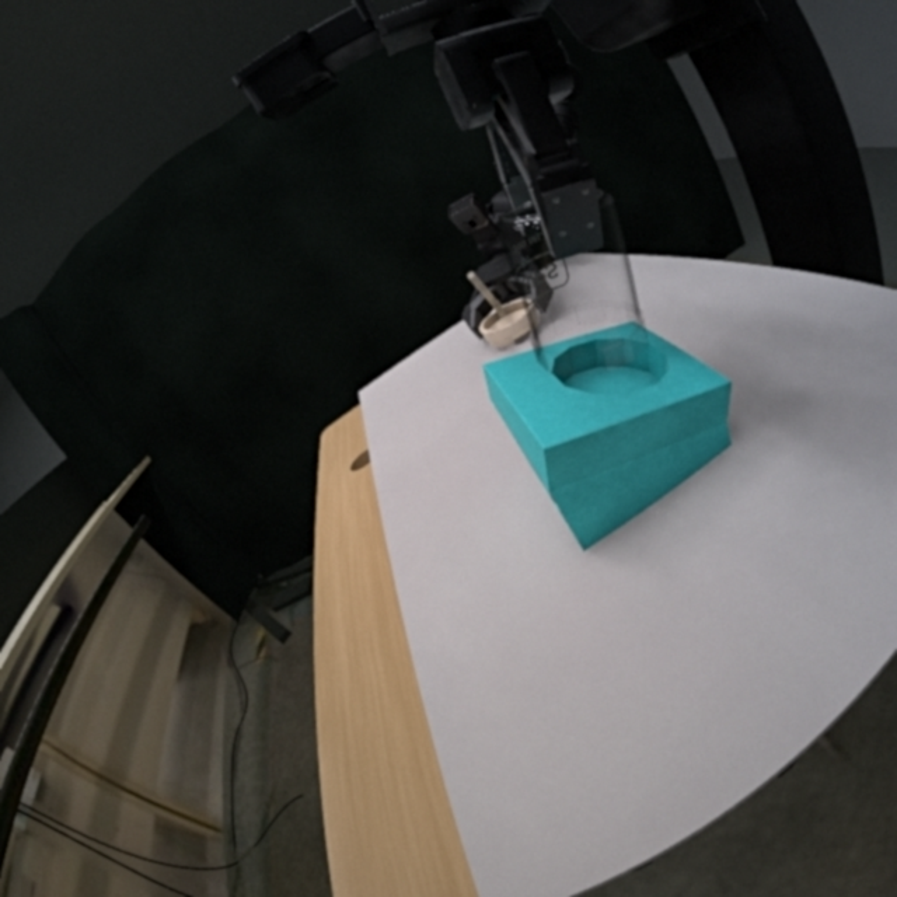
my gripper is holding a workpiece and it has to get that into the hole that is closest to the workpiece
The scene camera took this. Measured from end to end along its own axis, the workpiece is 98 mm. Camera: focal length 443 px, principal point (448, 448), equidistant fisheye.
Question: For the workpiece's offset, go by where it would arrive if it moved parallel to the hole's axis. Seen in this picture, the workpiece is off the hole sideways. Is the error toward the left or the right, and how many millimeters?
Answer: Toward the left, 10.9 mm

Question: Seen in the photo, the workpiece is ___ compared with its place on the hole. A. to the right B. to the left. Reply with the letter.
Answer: B

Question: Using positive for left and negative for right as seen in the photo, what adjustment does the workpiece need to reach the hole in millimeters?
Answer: -10.9 mm

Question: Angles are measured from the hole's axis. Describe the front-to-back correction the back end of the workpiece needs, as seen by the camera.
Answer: Leaning away from the camera

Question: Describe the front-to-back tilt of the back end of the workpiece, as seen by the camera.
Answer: Leaning toward the camera

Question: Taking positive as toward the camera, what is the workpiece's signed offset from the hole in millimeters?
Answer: -14.0 mm

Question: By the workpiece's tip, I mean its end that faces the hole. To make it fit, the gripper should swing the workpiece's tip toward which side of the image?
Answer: Left

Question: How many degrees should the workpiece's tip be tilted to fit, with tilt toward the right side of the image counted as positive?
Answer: -7.3°
